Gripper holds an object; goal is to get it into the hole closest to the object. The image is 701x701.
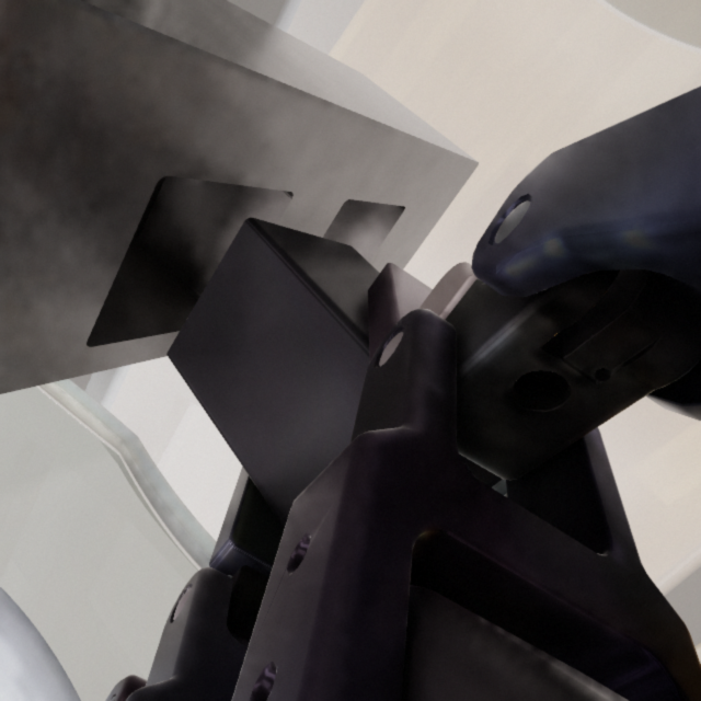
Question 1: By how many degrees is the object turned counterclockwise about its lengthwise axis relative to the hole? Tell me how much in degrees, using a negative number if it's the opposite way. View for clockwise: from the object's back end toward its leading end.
-4

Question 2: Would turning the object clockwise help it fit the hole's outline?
No.

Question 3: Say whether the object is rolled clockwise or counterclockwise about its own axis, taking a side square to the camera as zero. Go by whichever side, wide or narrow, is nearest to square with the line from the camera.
counterclockwise

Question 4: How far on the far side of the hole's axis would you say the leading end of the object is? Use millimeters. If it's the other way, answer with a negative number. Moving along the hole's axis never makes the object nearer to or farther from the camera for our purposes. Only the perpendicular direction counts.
10.5

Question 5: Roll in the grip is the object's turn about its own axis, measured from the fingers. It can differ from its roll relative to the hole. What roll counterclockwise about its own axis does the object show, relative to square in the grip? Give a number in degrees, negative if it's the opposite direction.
1

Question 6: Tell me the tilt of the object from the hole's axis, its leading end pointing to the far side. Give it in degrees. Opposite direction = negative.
10

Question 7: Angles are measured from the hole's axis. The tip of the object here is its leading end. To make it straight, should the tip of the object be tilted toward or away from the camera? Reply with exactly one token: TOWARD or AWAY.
TOWARD

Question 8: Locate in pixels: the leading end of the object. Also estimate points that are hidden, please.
[263, 295]

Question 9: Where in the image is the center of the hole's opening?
[197, 265]

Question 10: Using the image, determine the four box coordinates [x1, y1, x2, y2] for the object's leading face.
[162, 213, 352, 355]

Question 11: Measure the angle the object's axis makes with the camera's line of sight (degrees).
55

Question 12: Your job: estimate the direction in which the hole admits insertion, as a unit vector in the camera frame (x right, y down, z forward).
[-0.70, -0.66, 0.27]

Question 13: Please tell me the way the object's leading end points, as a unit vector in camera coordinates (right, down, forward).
[-0.61, -0.67, 0.43]

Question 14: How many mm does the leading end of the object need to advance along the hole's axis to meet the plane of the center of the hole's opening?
9.9 mm

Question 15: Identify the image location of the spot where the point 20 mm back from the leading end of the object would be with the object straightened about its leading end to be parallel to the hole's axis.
[327, 358]

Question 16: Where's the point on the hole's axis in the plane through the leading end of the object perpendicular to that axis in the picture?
[229, 296]

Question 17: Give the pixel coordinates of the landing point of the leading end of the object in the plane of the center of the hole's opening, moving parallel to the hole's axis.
[233, 266]
